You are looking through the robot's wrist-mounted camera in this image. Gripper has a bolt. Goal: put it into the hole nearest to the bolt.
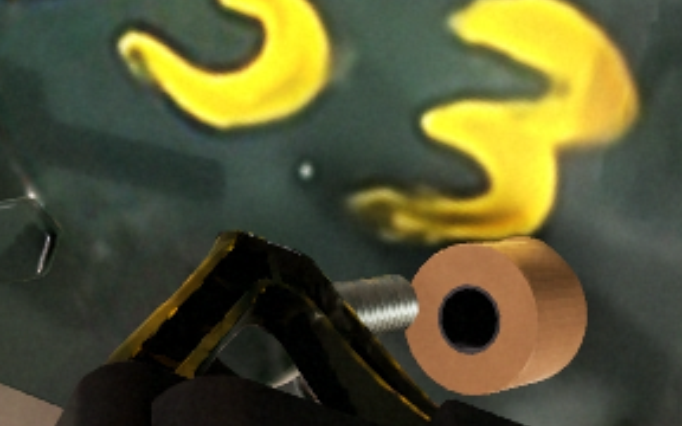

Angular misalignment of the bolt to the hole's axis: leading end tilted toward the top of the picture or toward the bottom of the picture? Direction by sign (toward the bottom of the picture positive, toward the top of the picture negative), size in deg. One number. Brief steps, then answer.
Leading end at (396, 302)
30 mm back along its center line: (275, 324)
If it were straight, that would be at (289, 313)
The difference has a component of 9.0 px toward the bottom of the picture
At about 7.05 px/mm, that's 9.0 / 7.05 = 1.3 mm
Its tail end leans asin(1.3 / 30) = 2° that way, so its leading end points toward the top of the picture
=> -2

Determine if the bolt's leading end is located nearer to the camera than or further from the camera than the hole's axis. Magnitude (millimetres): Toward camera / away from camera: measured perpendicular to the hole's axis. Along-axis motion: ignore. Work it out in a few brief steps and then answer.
Leading end at (396, 302), hole at (468, 319)
Gap along the axis ≈ 27.2 mm
Pushed straight in, it lands at (474, 294)
Its miss has a component of 8.3 px nearer to the camera
Scale that way ≈ 5.01 px/mm
Offset = 8.3 / 5.01 = 1.7 mm
=> nearer, 1.7 mm

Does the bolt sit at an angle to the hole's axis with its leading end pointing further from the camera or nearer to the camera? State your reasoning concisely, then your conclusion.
If it were straight, the bolt would be seen about 30° from end-on
It's seen about 36° from end-on
Its tail end leans 36 - 30 = 6° further from the camera, so its leading end points nearer to the camera
=> nearer

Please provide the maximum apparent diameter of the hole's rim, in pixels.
62 px

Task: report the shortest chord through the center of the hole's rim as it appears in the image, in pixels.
55 px

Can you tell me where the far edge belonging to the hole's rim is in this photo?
(441, 322)

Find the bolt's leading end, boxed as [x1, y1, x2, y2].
[373, 273, 420, 331]

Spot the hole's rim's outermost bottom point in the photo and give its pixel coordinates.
(472, 350)

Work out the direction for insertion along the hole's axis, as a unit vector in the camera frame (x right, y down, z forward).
[0.55, -0.04, 0.83]

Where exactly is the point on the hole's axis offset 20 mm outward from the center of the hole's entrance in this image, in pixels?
(413, 327)
